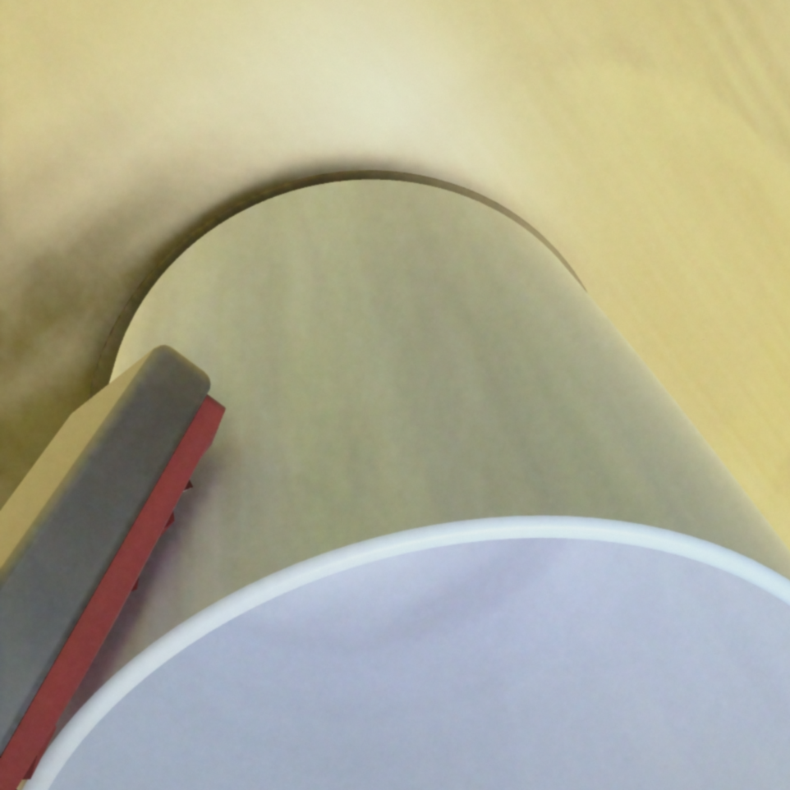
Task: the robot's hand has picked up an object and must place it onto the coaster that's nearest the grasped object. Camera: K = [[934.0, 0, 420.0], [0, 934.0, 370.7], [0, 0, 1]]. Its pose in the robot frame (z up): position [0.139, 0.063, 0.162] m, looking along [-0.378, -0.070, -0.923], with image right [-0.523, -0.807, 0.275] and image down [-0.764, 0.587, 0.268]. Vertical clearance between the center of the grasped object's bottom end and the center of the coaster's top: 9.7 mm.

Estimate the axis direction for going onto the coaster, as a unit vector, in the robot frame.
[0.00, 0.00, -1.00]

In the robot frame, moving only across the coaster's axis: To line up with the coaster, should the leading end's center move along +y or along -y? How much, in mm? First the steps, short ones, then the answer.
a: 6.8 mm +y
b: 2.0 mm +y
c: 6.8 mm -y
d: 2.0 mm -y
Move right ≈ 2.6 mm, along [-0.54, -0.84, 0.00]
Move down in the image ≈ 7.7 mm, along [-0.84, 0.54, 0.00]
y: 2.6 × -0.84 + 7.7 × 0.54 = 2.0 mm
So: b

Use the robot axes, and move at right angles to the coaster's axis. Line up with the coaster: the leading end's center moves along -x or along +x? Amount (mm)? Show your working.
Move right ≈ 2.6 mm, along [-0.54, -0.84, 0.00]
Move down in the image ≈ 7.7 mm, along [-0.84, 0.54, 0.00]
x: 2.6 × -0.54 + 7.7 × -0.84 = -7.9 mm
So: -x, 7.9 mm

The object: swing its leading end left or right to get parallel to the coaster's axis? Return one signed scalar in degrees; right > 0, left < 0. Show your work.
Leading end at [368, 427]
50 mm back along its center line: [408, 605]
If it were straight, that would be at [459, 558]
The difference has a component of 49.3 px left
At about 7.81 px/mm, that's 49.3 / 7.81 = 6.3 mm
Its back end leans asin(6.3 / 50) = 7° that way, so its leading end points right
So: -7

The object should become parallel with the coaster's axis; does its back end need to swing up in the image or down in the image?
Up

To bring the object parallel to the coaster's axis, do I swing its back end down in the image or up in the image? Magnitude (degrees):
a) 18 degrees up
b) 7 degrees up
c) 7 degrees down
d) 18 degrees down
b

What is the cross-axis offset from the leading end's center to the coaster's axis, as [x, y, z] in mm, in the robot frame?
[-7.9, 2.0, 0.0]

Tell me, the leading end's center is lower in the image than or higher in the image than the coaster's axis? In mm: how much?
Higher, 7.7 mm

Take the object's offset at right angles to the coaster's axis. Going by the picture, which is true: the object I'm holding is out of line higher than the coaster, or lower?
higher
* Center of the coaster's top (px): [371, 448]
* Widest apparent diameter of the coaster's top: 550 px
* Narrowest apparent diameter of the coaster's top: 501 px
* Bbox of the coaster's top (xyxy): [83, 172, 618, 686]
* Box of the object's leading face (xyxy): [110, 178, 608, 629]
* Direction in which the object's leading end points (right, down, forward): [-0.15, -0.39, 0.91]
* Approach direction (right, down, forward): [-0.28, -0.27, 0.92]
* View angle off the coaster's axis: 24 degrees
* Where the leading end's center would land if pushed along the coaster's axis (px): [356, 410]
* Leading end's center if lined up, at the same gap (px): [383, 467]
